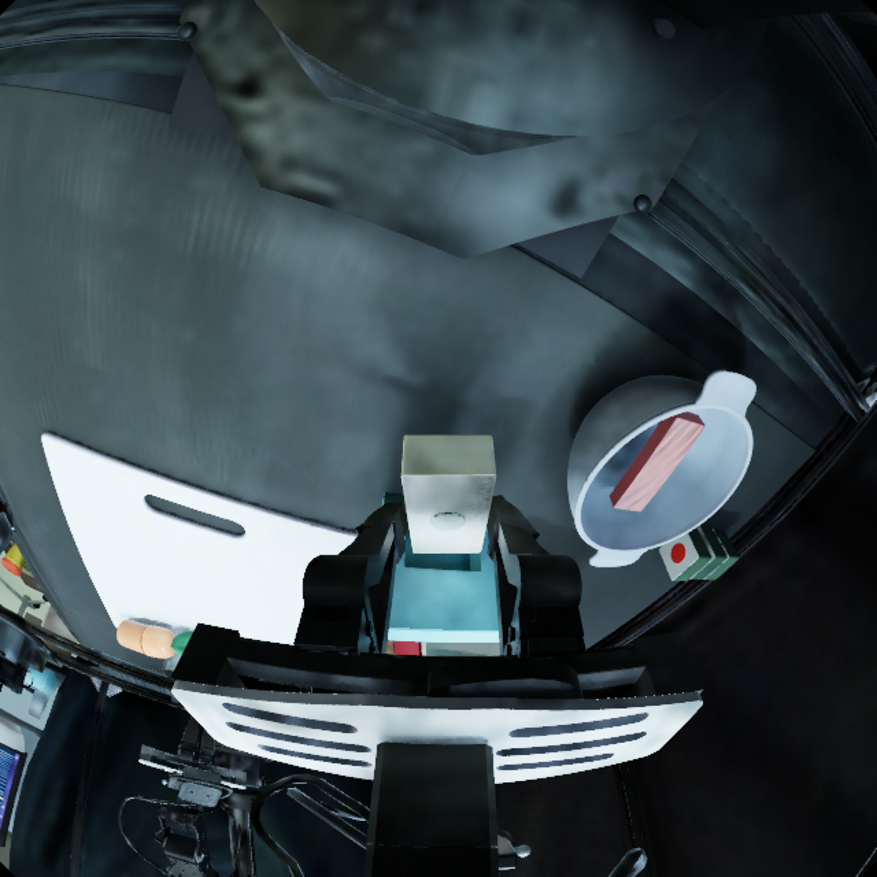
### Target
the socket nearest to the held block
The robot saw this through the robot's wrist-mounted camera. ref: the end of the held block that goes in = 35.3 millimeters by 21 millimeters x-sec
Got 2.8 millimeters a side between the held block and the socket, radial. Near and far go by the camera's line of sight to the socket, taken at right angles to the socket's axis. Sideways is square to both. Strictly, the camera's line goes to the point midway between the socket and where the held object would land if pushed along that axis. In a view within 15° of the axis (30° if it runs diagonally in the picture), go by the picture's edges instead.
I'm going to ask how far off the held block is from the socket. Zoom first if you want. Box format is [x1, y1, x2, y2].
[340, 390, 560, 610]
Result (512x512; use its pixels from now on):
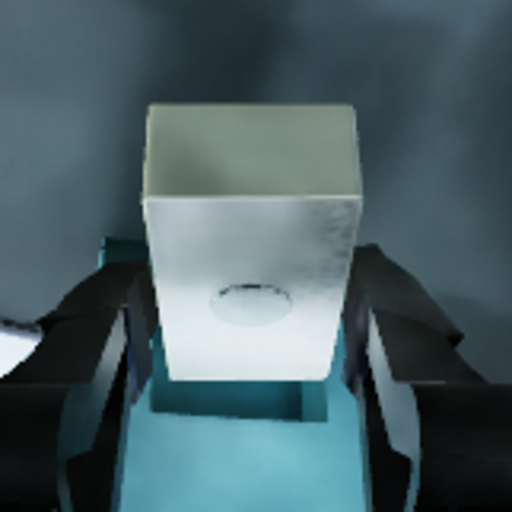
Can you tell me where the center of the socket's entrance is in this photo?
(239, 365)
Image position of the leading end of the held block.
(248, 339)
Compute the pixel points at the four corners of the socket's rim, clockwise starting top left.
(152, 306), (321, 320), (328, 423), (150, 412)
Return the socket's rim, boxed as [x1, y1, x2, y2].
[150, 306, 328, 423]
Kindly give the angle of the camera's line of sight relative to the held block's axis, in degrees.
27 degrees
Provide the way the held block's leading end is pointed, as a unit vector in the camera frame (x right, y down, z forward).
[0.00, 0.65, 0.76]
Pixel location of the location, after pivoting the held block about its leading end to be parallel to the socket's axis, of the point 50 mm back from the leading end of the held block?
(308, 221)
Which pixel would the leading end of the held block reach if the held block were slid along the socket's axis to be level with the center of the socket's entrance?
(241, 352)
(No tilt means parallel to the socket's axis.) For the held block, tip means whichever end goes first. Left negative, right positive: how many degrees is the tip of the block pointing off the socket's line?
11°
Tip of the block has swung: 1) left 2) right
2
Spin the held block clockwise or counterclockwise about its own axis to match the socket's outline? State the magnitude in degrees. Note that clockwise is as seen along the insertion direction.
Counterclockwise, 1 degree
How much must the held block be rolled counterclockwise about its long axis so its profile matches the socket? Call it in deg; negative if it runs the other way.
1
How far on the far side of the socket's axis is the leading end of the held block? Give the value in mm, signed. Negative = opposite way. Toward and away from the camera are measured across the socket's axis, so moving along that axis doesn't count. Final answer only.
3.3
